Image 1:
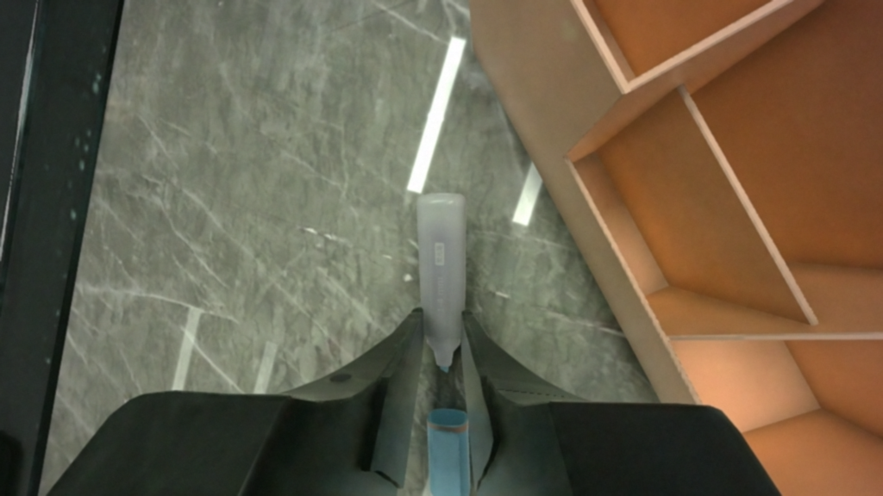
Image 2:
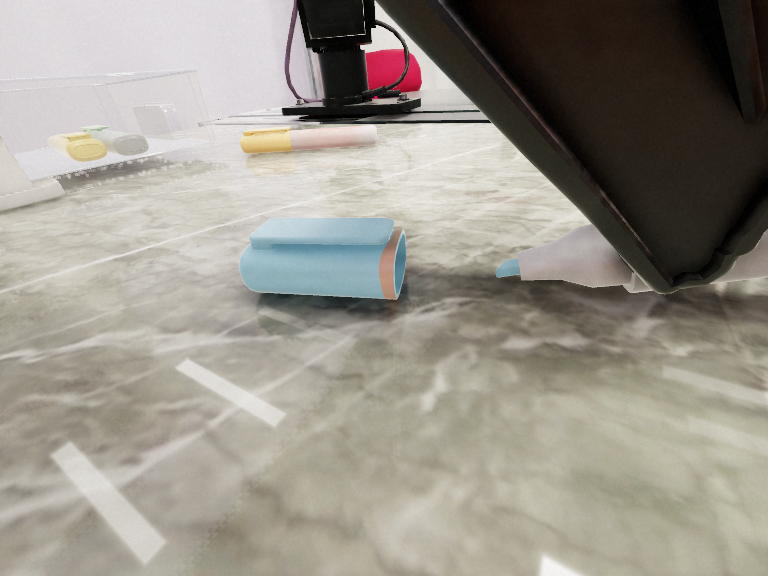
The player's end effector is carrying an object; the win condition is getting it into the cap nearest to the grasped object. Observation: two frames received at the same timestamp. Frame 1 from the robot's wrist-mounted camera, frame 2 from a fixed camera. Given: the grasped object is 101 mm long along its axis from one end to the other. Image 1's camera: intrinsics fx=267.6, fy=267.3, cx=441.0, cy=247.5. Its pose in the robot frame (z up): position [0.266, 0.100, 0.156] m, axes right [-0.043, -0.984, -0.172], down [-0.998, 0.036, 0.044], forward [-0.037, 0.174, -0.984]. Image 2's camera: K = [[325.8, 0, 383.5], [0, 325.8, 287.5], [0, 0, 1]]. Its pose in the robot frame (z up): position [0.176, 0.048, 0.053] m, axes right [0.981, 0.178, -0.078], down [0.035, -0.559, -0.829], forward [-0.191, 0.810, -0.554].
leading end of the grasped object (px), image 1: (445, 371)
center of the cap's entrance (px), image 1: (447, 417)
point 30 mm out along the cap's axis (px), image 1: (445, 366)
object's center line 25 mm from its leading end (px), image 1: (445, 334)
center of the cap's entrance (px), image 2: (400, 262)
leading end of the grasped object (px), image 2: (495, 271)
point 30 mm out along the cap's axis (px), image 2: (513, 266)
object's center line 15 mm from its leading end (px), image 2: (557, 262)
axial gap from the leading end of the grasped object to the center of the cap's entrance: 25.7 mm
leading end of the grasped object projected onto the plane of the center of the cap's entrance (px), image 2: (401, 268)
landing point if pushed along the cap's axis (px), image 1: (447, 414)

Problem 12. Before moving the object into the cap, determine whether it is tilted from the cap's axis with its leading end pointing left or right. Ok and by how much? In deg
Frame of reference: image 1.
1° left

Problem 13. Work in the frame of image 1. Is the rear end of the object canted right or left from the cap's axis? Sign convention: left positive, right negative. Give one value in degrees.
-1

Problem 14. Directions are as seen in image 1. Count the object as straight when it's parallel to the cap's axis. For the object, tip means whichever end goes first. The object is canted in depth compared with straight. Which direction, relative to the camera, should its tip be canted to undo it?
Toward the camera

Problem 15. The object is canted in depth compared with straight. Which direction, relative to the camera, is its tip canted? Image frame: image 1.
Away from the camera

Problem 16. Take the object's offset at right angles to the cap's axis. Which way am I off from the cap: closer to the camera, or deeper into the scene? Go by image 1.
Deeper into the scene.

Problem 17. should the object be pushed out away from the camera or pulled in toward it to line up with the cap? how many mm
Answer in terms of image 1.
pulled in toward the camera, 2.3 mm
